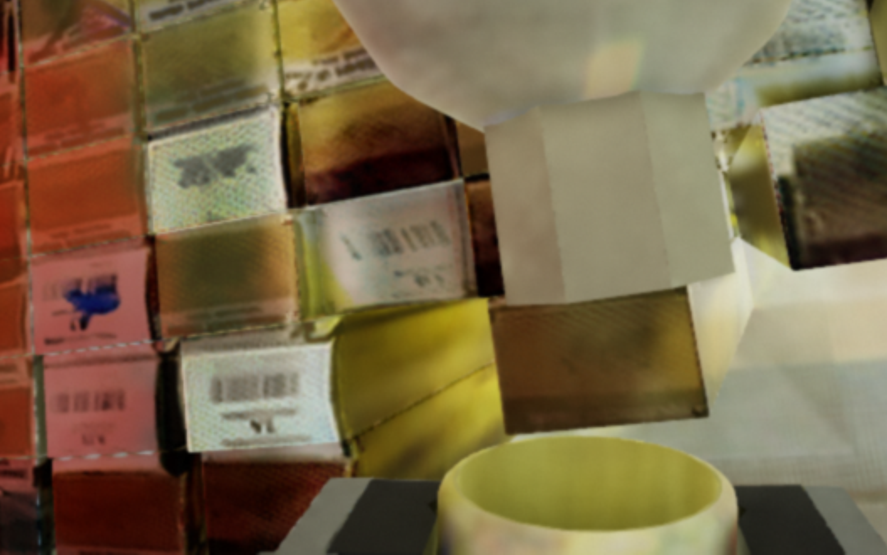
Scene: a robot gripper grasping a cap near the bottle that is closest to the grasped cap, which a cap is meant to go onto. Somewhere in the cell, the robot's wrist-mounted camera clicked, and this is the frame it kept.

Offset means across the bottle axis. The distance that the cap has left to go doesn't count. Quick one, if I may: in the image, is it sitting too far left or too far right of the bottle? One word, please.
left
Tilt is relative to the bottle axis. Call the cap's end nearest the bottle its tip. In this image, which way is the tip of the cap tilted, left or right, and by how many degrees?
Right, 10 degrees
